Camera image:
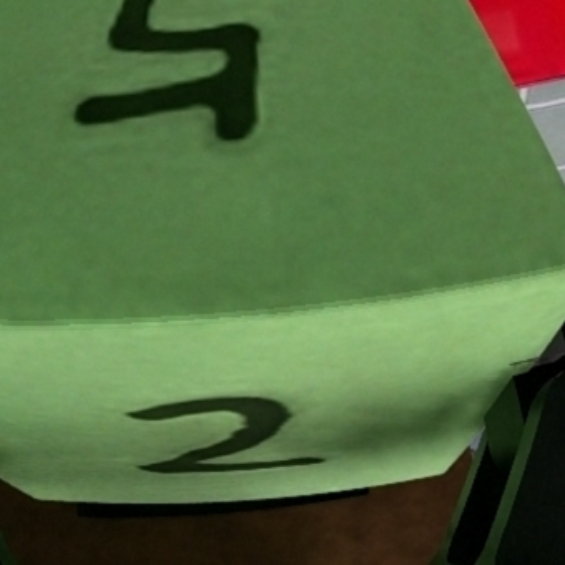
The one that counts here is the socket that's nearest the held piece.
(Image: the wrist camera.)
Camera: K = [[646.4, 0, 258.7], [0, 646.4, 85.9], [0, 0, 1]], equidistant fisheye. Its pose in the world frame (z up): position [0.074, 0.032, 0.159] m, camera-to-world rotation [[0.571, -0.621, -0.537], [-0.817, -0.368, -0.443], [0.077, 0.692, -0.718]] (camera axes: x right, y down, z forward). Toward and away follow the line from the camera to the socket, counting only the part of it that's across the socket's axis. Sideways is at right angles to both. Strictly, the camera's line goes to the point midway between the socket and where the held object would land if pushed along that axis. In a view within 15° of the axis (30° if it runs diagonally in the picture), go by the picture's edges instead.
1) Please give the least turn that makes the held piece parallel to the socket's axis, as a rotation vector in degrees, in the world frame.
[1, -1, 5]
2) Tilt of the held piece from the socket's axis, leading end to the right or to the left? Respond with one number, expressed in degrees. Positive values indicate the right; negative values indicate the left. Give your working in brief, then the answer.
Leading end at (228, 321)
50 mm back along its center line: (194, 151)
If it were straight, that would be at (160, 163)
The difference has a component of 35.7 px to the right
At about 7.49 px/mm, that's 35.7 / 7.49 = 4.8 mm
Its tail end leans asin(4.8 / 50) = 6° that way, so its leading end points to the left
=> -6
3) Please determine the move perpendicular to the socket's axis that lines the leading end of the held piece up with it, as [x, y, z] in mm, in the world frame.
[-9.1, 9.7, -6.0]
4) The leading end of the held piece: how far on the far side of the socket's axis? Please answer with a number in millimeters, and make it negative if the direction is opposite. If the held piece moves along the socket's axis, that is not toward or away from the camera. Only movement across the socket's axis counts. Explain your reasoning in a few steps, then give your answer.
Leading end at (228, 321), socket at (210, 380)
Gap along the axis ≈ 47.7 mm
Pushed straight in, it lands at (263, 395)
Its miss has a component of 38.2 px nearer to the camera
Scale that way ≈ 3.51 px/mm
Offset = 38.2 / 3.51 = 10.9 mm
=> -10.9
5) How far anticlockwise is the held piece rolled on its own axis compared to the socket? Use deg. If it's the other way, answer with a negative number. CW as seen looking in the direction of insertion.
-1
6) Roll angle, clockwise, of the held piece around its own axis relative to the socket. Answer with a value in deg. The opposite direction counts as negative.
1
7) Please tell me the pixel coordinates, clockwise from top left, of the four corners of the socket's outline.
(89, 276), (329, 246), (369, 496), (76, 517)
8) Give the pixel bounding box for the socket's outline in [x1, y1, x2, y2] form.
[76, 246, 369, 517]
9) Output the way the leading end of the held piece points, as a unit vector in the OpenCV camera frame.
[0.05, 0.73, 0.68]
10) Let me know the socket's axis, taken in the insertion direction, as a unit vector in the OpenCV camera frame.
[0.14, 0.70, 0.69]
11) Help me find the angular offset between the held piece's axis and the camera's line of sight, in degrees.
27
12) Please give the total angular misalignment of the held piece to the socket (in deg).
6
